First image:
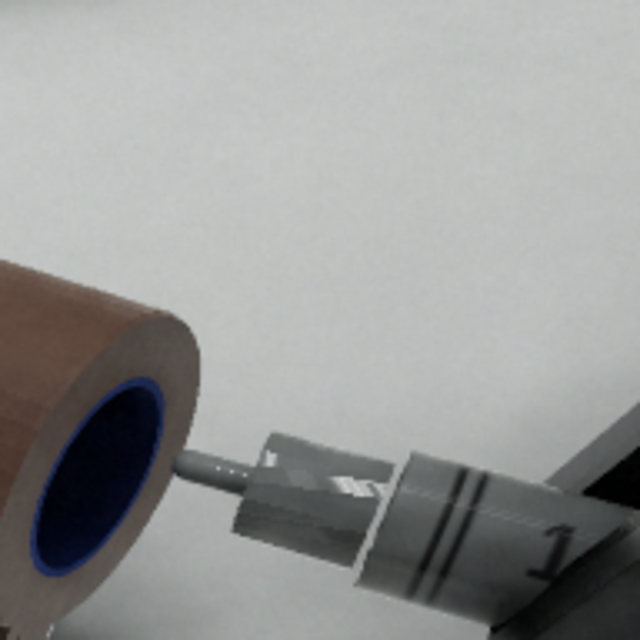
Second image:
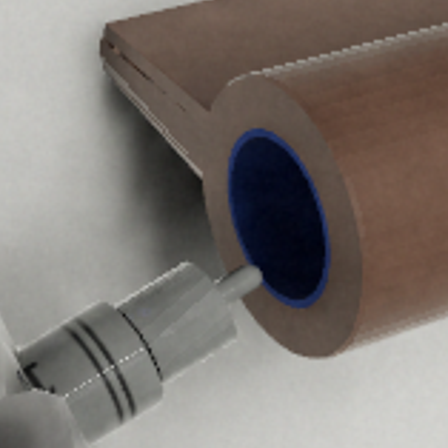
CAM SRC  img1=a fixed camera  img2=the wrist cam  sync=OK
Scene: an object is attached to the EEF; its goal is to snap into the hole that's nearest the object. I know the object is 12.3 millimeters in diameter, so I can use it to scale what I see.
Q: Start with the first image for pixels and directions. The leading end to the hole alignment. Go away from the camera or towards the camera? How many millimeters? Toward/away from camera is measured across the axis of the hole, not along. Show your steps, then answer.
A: The first image: leading end at x=171, y=460, hole at x=98, y=479
The second image: leading end at x=259, y=270, hole at x=276, y=218
Let g be the gap along the axis, d the offset away from the first image's camera, and s the offset downward in the first image
s ≈ -4.0 mm
In the first image it looks 4.6 mm out along the axis: 0.92 g + 0.38 d + 0.01 s = 4.6
In the second image it looks 4.7 mm across the axis (down is positive): 0.6 d - 0.8 s = 4.7
Solving: g = 4.0 mm, d = 2.5 mm
So: towards, 2.5 mm

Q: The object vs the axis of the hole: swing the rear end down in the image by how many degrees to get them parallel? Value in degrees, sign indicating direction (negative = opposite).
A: +6

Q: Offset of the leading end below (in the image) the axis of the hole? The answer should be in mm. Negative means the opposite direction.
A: -4.0

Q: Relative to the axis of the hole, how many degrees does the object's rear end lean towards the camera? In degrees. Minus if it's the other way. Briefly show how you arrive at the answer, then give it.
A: If it were straight, the object would be seen about 69° from end-on
It's seen about 84° from end-on
Its rear end leans 84 - 69 = 15° away from the camera, so its leading end points towards the camera
So: -15
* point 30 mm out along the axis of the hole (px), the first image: x=458, y=629
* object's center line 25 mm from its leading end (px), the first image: x=500, y=552
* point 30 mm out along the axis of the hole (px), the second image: x=25, y=294
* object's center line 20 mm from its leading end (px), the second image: x=103, y=367
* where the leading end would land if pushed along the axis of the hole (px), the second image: x=290, y=260
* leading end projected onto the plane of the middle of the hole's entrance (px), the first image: x=130, y=444

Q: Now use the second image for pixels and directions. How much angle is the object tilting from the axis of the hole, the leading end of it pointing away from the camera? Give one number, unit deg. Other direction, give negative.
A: -8
